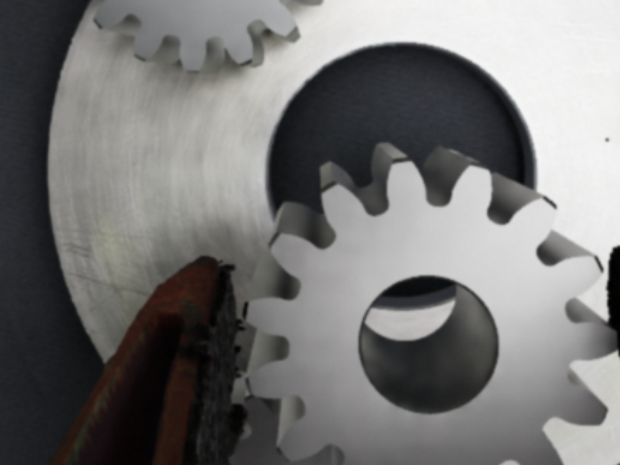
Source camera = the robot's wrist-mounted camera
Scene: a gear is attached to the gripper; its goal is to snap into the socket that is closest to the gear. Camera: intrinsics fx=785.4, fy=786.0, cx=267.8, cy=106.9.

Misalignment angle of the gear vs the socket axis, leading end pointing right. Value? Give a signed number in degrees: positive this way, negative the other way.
0
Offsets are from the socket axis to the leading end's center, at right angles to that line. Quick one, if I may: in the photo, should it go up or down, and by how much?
Up, 11.3 mm
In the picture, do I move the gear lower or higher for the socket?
Move it higher in the picture.
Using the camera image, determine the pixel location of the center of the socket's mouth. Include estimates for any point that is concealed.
[399, 177]
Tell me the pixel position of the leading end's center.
[403, 288]
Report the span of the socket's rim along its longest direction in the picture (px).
268
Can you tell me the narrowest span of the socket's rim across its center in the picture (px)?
263
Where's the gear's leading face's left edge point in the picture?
[256, 285]
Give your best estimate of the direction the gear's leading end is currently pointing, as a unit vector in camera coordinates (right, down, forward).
[0.06, -0.02, 1.00]
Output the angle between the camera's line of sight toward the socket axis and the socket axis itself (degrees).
9
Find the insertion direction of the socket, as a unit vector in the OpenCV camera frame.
[0.07, -0.04, 1.00]
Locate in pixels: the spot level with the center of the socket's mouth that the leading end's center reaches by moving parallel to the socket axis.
[383, 236]
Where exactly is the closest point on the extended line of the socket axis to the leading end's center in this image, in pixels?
[425, 210]
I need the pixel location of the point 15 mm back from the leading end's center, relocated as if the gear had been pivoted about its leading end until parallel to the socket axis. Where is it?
[415, 320]
